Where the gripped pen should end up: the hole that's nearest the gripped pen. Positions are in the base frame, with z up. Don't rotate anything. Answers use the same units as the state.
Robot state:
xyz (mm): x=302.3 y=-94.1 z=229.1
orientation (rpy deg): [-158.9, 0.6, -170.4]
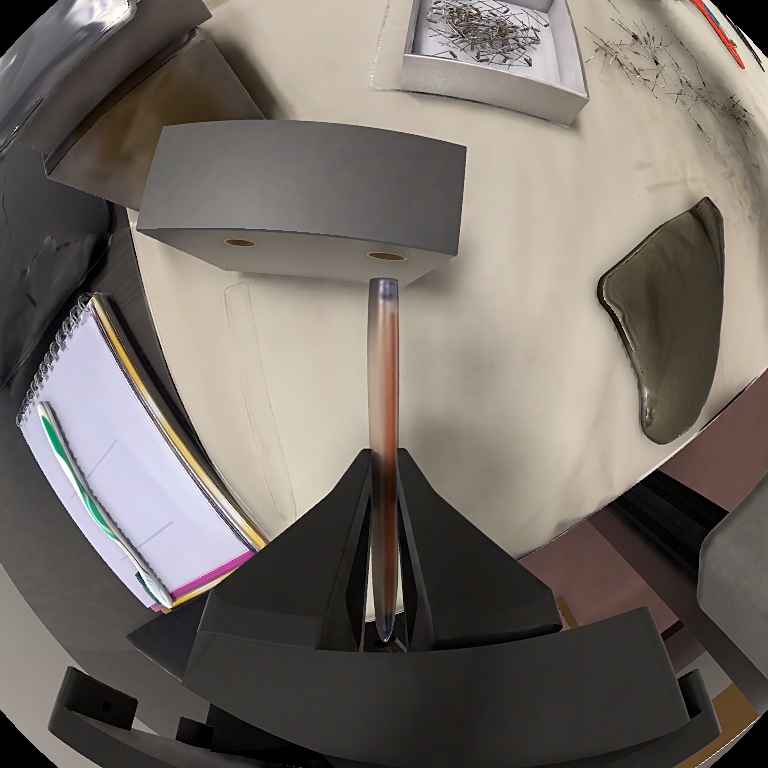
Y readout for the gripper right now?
-94.1

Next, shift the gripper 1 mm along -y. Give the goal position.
x=302.3 y=-95.1 z=229.1

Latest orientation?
[-158.9, 0.6, -170.4]
